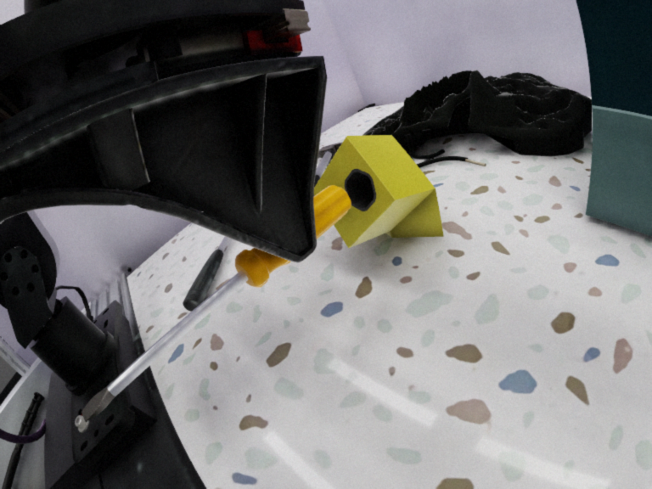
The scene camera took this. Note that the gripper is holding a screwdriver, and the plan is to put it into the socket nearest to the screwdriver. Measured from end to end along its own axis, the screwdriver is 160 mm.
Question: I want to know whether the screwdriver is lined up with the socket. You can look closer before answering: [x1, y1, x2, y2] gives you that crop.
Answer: [200, 100, 430, 330]
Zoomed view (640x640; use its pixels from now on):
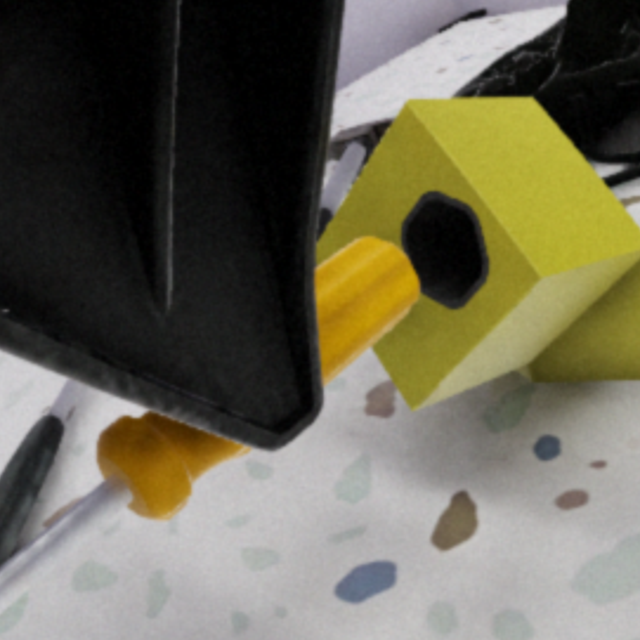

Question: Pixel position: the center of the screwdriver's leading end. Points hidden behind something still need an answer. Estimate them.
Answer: [387, 273]

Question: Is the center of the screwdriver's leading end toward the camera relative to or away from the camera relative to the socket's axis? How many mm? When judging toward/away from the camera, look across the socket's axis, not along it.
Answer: 0.8 mm toward

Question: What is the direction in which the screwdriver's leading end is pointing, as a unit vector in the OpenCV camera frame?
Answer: [0.61, -0.56, 0.55]

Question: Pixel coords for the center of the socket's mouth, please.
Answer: [442, 250]

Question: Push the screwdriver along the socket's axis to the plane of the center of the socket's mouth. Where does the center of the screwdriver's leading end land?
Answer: [447, 258]

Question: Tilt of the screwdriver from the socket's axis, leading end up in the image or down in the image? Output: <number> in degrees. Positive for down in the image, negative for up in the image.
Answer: -18

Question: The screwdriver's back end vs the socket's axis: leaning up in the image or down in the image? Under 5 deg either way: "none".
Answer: down

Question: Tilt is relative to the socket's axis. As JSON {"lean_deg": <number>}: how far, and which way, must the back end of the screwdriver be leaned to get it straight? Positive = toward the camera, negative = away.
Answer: {"lean_deg": -3}

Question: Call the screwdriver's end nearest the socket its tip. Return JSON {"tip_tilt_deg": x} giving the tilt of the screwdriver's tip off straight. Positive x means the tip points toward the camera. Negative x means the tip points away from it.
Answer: {"tip_tilt_deg": -3}

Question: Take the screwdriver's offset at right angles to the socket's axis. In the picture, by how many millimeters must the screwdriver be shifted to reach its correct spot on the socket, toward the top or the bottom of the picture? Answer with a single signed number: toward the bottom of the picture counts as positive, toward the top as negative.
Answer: -1.9 mm

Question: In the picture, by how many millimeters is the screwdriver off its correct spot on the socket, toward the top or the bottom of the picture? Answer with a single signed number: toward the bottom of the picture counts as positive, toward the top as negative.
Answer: +1.9 mm

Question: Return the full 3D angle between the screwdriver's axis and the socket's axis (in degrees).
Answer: 18
